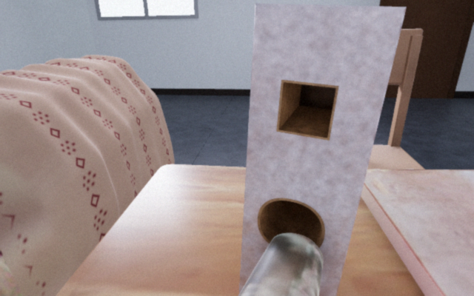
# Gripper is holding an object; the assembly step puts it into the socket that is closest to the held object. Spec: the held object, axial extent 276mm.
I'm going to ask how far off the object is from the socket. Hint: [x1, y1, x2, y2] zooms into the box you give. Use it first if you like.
[190, 126, 360, 296]
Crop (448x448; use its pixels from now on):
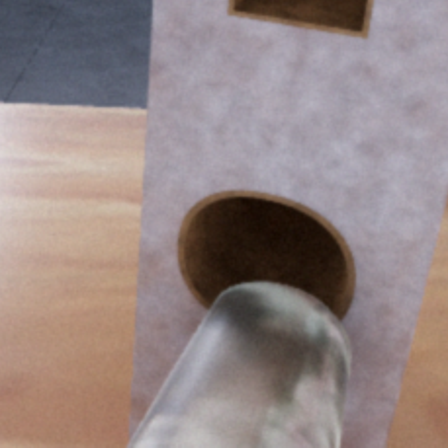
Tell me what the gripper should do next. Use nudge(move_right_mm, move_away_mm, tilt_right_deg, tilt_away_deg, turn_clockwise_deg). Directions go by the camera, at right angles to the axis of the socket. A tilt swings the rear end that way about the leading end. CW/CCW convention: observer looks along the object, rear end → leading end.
nudge(-6.1, -7.0, 2, 1, 0)
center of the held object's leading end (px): (281, 333)
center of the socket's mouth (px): (262, 266)
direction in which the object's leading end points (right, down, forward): [0.40, -0.34, 0.85]
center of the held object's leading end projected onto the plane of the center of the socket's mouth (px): (287, 313)
